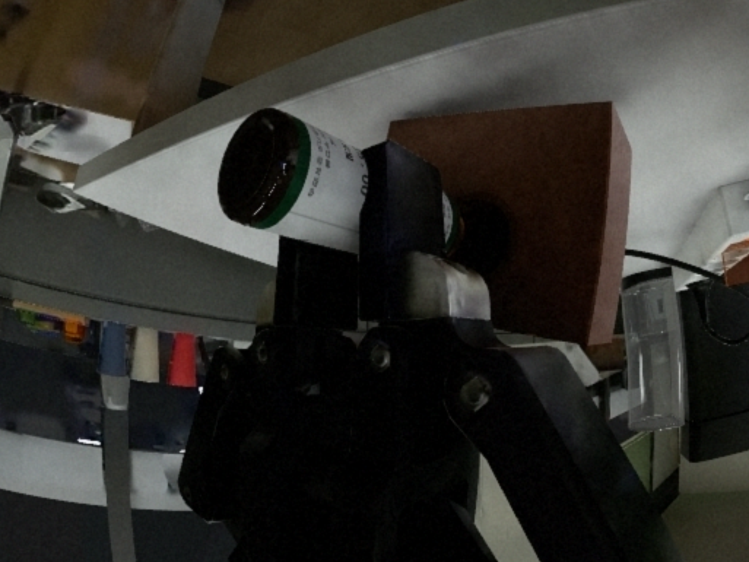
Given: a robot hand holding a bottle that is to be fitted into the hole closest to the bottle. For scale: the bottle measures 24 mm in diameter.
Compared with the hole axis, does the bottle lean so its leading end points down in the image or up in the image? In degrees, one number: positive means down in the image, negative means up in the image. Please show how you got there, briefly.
Leading end at x=442, y=233
50 mm back along its center line: x=322, y=189
If it were straight, that would be at x=323, y=182
The difference has a component of 6.9 px down in the image
At about 4.48 px/mm, that's 6.9 / 4.48 = 1.5 mm
Its back end leans asin(1.5 / 50) = 2° that way, so its leading end points up in the image
=> -2

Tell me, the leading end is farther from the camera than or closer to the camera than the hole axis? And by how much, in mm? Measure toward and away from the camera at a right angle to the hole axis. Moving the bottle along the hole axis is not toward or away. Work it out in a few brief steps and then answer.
Leading end at x=442, y=233, hole at x=472, y=238
Gap along the axis ≈ 10.5 mm
Pushed straight in, it lands at x=458, y=240
Its miss has a component of 11.8 px farther from the camera
Scale that way ≈ 2.6 px/mm
Offset = 11.8 / 2.6 = 4.5 mm
=> 4.5 mm farther

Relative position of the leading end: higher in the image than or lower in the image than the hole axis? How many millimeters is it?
2.1 mm lower
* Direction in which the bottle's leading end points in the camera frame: [0.63, 0.28, 0.72]
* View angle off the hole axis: 31 degrees
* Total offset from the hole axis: 5.0 mm
